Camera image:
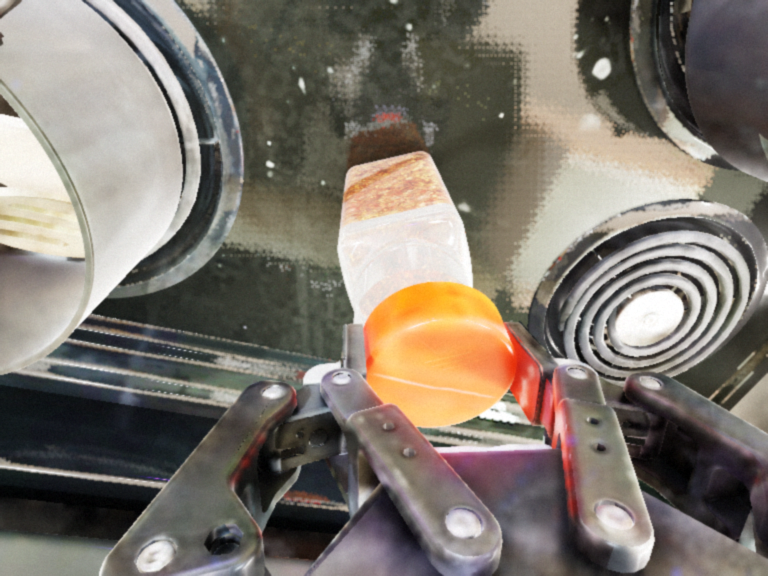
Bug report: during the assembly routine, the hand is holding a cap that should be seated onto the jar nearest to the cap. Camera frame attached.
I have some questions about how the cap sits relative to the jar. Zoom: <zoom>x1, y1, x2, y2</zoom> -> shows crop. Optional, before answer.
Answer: <zoom>350, 200, 590, 440</zoom>
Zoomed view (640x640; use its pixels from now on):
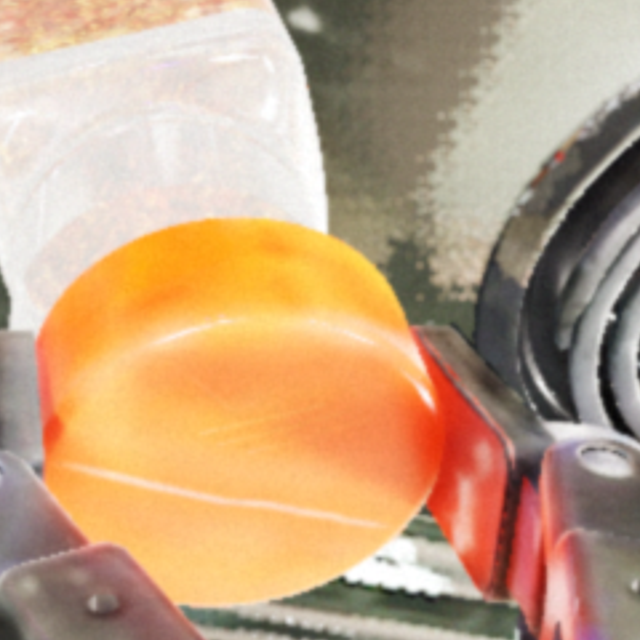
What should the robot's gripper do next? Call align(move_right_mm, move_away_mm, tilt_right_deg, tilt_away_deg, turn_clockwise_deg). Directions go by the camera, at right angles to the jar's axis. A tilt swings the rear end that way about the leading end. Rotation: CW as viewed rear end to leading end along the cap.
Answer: align(-4.8, -3.7, -1, -4, 0)
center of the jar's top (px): (176, 330)
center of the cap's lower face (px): (216, 369)
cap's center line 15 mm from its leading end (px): (233, 443)
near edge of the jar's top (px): (148, 188)
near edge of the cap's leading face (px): (189, 217)
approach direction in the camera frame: [-0.04, -0.53, 0.85]
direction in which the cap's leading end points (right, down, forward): [-0.07, -0.58, 0.81]
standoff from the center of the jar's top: 6 mm
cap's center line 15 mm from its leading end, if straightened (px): (230, 438)
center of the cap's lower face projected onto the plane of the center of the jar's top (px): (211, 344)
